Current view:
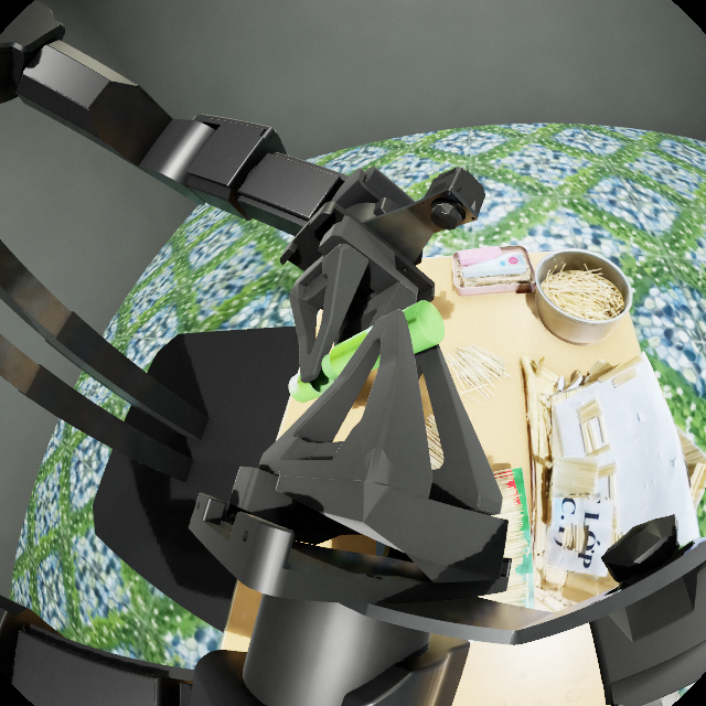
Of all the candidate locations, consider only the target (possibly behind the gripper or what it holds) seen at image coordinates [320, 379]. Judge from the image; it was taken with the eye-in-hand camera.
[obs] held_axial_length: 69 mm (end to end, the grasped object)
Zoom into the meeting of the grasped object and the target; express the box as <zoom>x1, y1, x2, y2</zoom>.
<zoom>270, 300, 390, 420</zoom>
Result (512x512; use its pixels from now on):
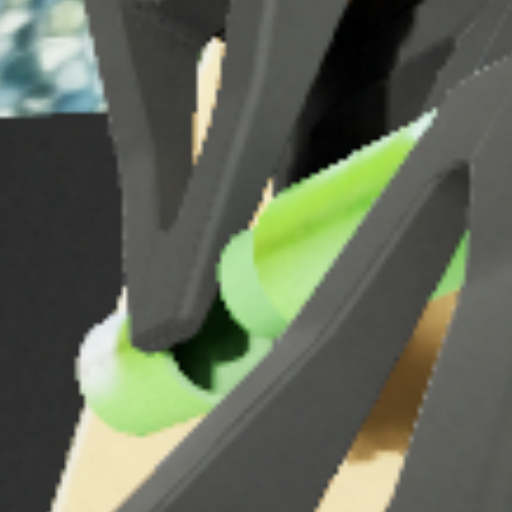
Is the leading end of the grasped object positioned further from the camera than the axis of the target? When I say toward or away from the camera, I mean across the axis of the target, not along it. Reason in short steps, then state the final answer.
Leading end at [266, 284], target at [215, 338]
Gap along the axis ≈ 18.1 mm
Pushed straight in, it lands at [193, 320]
Its miss has a component of 12.6 px nearer to the camera
Scale that way ≈ 5.84 px/mm
Offset = 12.6 / 5.84 = 2.2 mm
=> No
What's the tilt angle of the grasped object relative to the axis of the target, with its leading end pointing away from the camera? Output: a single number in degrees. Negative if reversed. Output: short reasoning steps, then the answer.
If it were straight, the grasped object would be seen about 39° from end-on
It's seen about 40° from end-on
Its rear end leans 40 - 39 = 1° further from the camera, so its leading end points nearer to the camera
=> -1
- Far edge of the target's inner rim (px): [256, 318]
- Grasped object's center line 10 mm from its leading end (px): [314, 262]
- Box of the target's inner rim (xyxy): [165, 282, 263, 395]
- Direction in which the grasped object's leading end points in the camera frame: [-0.63, 0.30, 0.72]
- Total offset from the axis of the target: 4.1 mm
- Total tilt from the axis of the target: 1°
